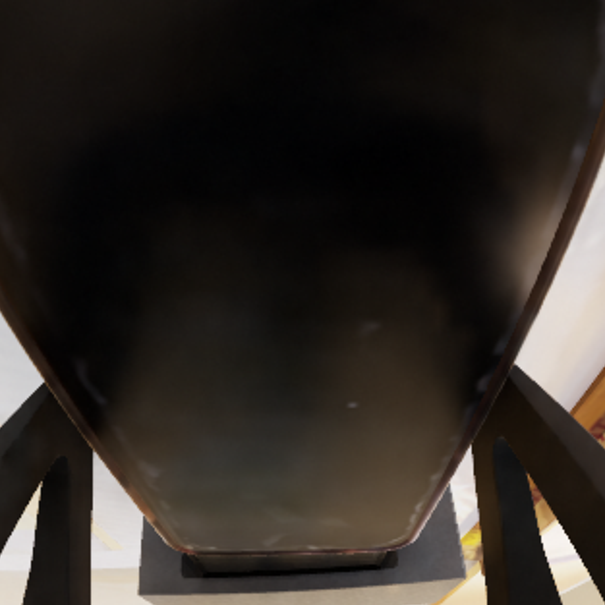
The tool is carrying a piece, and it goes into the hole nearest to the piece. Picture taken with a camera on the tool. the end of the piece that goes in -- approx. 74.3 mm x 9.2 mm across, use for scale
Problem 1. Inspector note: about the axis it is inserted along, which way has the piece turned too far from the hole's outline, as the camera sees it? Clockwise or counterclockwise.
clockwise
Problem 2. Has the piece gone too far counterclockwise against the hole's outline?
No
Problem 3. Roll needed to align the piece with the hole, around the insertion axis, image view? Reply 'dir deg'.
ccw 2
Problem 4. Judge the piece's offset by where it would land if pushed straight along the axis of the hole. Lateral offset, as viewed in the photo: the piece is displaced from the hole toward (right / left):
Right
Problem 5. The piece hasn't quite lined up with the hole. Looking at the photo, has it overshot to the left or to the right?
It has overshot to the right.
